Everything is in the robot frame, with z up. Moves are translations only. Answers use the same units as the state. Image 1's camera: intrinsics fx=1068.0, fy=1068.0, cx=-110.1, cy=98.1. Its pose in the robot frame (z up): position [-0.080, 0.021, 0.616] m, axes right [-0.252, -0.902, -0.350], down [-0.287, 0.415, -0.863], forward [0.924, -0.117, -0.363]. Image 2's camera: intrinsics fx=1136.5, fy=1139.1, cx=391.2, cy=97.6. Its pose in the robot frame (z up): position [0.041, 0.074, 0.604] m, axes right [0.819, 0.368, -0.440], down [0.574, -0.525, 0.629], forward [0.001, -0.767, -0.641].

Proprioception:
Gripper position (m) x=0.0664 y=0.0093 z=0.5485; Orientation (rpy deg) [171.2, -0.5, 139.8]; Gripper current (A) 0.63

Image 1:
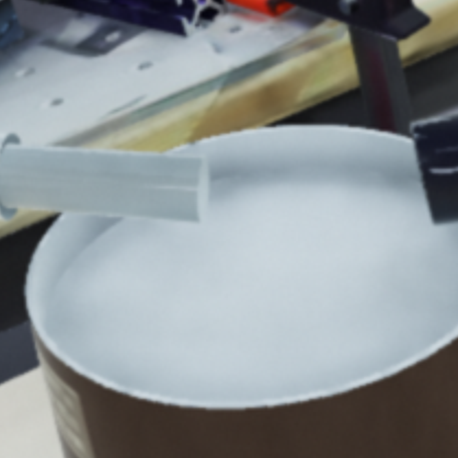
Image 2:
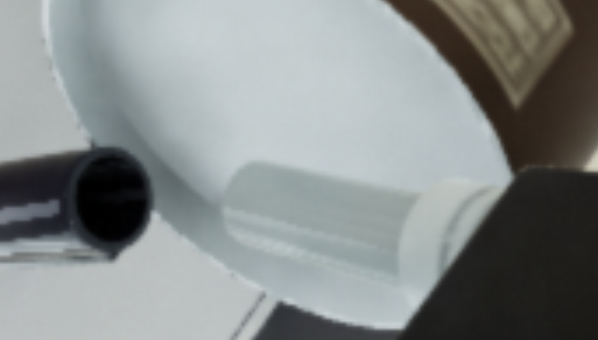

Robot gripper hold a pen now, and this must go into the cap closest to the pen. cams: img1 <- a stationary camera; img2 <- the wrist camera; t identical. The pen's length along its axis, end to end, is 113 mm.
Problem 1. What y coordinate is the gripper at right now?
0.0093 m

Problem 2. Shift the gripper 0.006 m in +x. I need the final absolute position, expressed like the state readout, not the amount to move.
x=0.0724 y=0.0093 z=0.5485
